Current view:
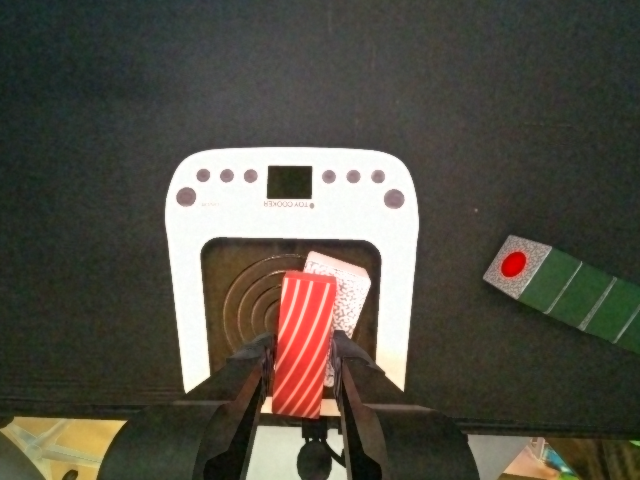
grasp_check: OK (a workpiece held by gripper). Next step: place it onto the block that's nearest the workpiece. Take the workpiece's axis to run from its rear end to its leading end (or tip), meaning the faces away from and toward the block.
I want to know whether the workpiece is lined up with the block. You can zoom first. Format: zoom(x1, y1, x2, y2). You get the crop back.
zoom(190, 220, 410, 440)
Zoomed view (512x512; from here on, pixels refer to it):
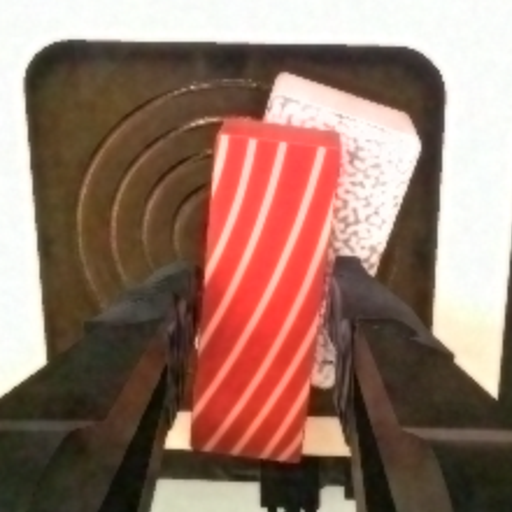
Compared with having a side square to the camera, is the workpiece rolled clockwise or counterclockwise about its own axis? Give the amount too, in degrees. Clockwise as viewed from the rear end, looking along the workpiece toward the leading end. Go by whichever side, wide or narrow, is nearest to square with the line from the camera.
3 degrees counterclockwise
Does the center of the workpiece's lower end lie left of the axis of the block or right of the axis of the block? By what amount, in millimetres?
7.9 mm left
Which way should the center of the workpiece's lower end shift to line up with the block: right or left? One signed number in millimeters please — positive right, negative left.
+7.9
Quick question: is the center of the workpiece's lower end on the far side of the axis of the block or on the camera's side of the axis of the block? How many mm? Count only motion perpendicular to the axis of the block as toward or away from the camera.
2.5 mm to the far side
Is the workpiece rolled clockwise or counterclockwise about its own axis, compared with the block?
counterclockwise
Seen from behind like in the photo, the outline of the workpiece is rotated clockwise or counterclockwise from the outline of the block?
counterclockwise
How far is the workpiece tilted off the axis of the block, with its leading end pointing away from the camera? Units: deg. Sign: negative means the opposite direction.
0
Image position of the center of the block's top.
(303, 249)
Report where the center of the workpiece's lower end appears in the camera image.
(265, 280)
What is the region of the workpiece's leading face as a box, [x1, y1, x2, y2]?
[198, 116, 341, 427]
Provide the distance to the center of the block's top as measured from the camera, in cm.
15.5 cm
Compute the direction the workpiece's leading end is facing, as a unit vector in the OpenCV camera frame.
[0.04, -0.20, 0.98]
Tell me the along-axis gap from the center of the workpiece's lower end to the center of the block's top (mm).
10.7
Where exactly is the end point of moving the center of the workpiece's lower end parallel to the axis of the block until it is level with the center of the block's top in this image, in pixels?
(270, 254)
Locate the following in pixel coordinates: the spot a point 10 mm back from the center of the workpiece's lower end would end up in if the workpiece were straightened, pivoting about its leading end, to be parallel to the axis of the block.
(261, 307)
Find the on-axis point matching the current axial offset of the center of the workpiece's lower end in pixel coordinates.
(301, 275)
